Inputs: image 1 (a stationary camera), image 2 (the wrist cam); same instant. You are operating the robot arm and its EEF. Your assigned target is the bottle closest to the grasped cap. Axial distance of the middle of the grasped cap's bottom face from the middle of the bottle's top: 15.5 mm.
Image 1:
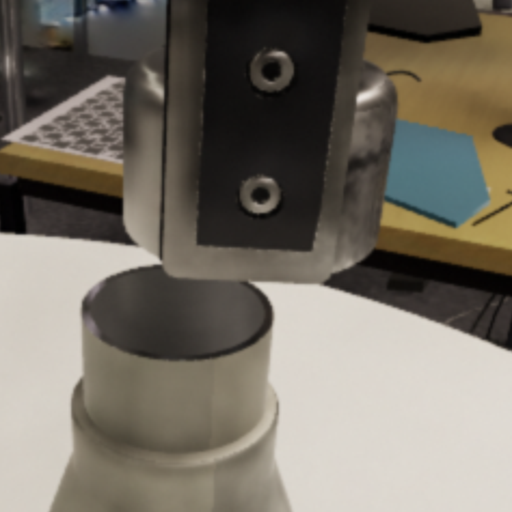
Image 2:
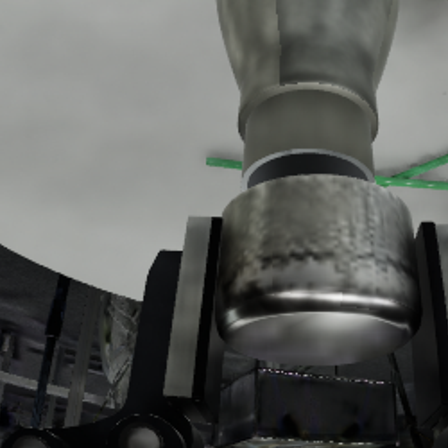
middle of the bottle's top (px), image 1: (177, 307)
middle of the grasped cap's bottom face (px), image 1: (249, 229)
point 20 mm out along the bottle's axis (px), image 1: (181, 196)
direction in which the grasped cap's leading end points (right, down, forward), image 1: [-0.04, 0.89, 0.45]
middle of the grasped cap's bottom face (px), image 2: (316, 222)
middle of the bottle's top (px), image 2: (308, 189)
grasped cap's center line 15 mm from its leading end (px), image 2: (316, 288)
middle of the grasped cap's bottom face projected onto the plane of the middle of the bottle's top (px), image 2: (315, 162)
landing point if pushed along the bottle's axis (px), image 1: (243, 314)

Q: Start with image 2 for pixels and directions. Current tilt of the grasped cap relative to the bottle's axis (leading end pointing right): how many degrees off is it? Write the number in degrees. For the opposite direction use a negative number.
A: +0.3

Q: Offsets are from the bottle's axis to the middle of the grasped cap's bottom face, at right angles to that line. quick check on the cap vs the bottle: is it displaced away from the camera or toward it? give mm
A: toward the camera, 10.8 mm

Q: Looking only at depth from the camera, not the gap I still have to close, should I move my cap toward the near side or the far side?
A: Toward the far side.

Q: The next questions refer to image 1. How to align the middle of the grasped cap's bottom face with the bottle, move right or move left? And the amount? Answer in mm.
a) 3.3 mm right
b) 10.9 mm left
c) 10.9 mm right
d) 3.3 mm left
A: b
